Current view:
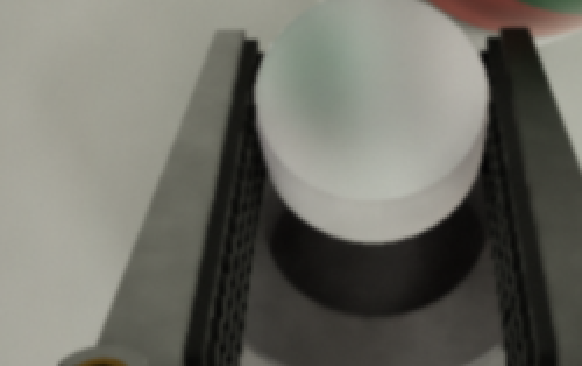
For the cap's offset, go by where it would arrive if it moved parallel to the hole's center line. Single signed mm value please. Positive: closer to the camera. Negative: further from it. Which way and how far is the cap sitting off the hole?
-1.9

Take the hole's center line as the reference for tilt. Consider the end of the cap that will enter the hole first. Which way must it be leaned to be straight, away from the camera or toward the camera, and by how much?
Toward the camera, 12°

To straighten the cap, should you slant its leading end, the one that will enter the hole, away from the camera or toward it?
toward
